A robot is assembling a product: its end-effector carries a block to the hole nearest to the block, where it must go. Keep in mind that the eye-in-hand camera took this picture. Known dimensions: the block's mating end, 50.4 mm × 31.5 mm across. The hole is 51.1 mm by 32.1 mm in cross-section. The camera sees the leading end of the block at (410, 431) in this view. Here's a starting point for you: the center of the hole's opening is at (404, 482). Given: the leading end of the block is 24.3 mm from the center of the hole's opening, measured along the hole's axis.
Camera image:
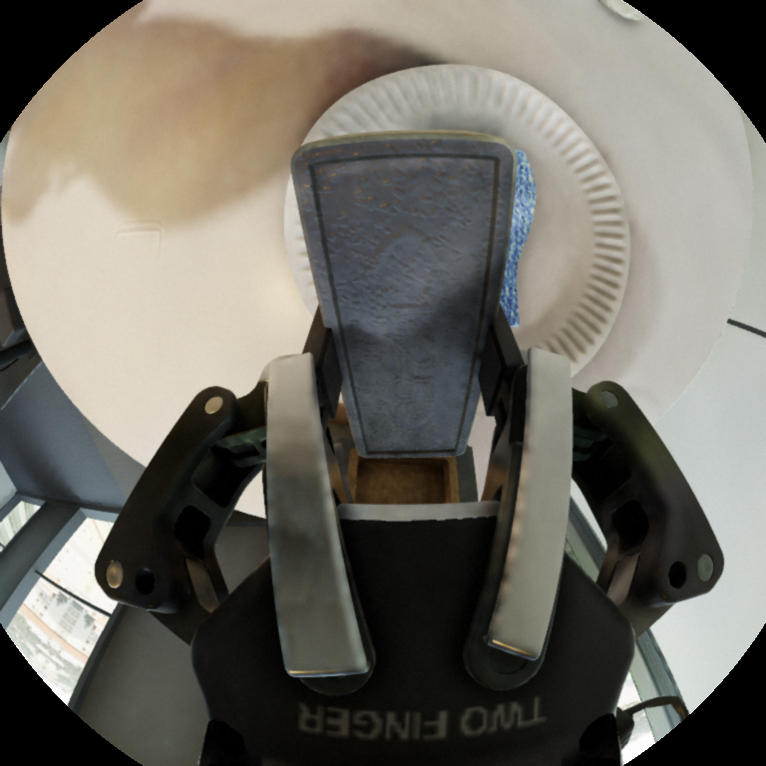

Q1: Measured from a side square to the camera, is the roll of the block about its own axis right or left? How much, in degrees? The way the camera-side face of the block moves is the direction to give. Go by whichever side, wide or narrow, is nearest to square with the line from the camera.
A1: 1° right

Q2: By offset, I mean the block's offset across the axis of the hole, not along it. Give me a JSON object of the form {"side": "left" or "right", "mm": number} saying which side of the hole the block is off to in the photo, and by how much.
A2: {"side": "left", "mm": 6}

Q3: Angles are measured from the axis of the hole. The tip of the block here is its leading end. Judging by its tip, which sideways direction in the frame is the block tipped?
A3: Right

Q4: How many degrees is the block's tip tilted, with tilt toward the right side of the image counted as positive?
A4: 10°

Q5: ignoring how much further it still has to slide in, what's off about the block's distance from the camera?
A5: it's too far

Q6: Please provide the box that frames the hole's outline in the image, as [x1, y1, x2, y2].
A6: [353, 452, 451, 512]

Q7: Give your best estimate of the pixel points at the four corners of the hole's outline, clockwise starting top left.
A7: (358, 452), (448, 458), (451, 512), (353, 508)

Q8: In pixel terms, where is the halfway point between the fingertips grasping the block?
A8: (409, 310)

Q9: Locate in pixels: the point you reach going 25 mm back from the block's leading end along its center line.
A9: (410, 399)

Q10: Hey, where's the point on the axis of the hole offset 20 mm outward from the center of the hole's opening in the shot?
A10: (410, 467)

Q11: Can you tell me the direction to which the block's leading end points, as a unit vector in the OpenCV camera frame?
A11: [0.07, 0.67, 0.74]

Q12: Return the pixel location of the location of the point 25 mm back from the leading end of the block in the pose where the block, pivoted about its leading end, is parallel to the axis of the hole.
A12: (420, 401)

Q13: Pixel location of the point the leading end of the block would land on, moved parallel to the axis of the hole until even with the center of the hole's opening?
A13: (403, 454)

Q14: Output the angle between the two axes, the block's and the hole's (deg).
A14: 10
